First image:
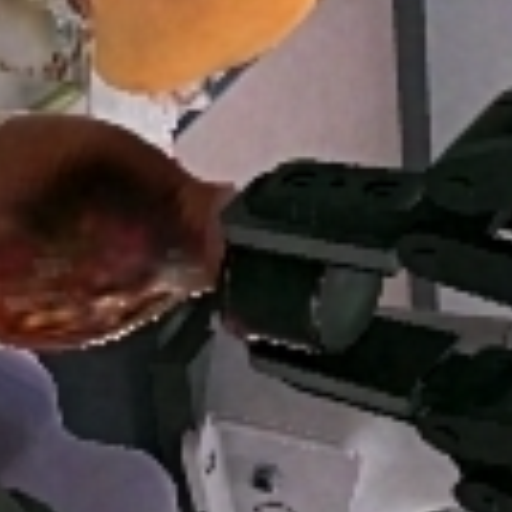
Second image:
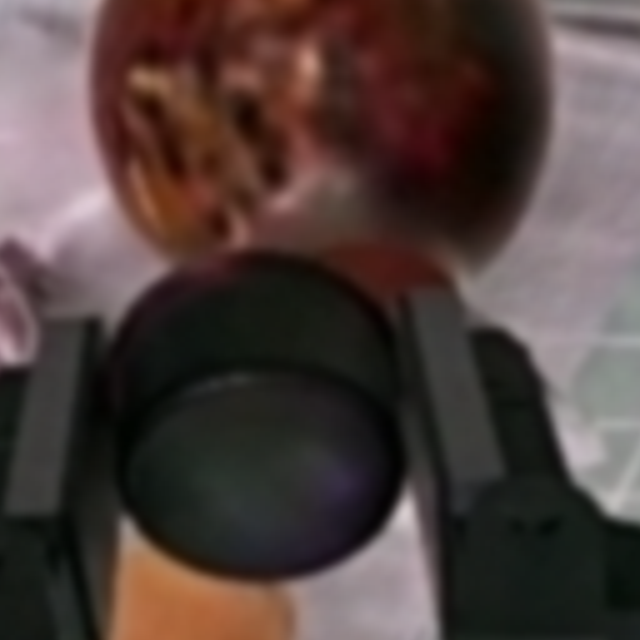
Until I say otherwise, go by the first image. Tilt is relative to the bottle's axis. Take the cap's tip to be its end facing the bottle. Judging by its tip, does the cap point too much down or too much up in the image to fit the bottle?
up
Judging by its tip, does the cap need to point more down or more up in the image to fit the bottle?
down
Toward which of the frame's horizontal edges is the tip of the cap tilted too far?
Toward the top edge
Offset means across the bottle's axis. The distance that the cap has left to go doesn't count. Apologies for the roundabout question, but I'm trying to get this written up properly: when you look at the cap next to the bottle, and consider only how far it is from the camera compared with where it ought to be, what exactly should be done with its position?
Move it closer to the camera
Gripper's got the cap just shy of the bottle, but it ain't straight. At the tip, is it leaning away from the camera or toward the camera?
Away
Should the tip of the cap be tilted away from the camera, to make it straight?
No
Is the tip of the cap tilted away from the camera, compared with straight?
Yes
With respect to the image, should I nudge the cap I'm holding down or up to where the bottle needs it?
up
